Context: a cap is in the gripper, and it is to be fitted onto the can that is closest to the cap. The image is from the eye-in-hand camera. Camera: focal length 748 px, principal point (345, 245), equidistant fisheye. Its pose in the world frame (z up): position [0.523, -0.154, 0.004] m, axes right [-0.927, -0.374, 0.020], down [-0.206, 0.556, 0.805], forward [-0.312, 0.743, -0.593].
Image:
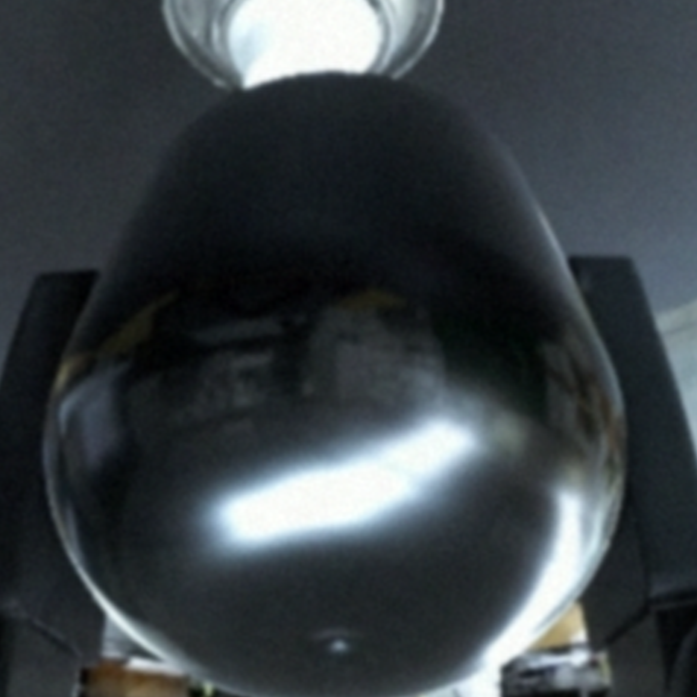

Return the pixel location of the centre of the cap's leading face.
(336, 273)
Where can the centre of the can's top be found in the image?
(298, 91)
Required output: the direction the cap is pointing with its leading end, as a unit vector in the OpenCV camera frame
[-0.01, -0.48, 0.88]
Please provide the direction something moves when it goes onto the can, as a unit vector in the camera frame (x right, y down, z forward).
[-0.02, -0.81, 0.59]
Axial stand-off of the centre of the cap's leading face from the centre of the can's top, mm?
33.7 mm
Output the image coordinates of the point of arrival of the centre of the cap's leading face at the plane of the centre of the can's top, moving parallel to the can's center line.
(333, 94)
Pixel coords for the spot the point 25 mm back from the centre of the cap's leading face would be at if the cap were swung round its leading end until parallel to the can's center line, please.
(339, 460)
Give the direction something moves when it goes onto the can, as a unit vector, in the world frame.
[0.00, 0.00, -1.00]
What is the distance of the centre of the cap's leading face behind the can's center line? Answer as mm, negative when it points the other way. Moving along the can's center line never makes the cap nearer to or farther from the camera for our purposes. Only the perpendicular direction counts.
0.5
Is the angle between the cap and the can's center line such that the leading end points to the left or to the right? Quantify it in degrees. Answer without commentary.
1.3° right
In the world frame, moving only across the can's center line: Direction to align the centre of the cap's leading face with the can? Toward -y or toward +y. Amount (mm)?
1.4 mm +y
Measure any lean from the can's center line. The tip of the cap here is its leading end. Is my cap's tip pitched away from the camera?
Yes.
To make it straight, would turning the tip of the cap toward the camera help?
Yes
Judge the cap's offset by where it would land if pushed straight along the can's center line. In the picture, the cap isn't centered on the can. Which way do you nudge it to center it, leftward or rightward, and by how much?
Leftward, 5.4 mm
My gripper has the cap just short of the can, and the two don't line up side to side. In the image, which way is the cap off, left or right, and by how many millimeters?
Right, 5.4 mm
